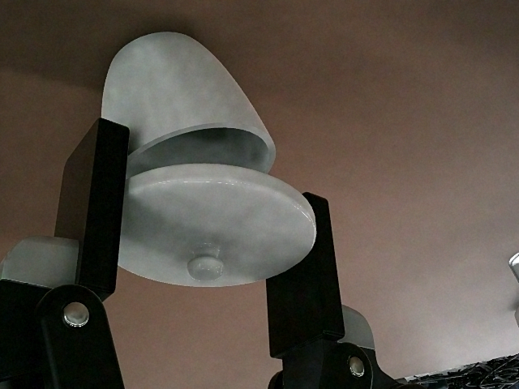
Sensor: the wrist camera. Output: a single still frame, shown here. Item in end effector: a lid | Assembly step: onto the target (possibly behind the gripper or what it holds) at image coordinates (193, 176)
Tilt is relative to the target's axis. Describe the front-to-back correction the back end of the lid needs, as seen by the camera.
Leaning away from the camera
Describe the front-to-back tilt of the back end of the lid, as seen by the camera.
Leaning toward the camera
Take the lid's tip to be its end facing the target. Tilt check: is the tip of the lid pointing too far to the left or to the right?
right
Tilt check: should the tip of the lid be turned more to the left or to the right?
left
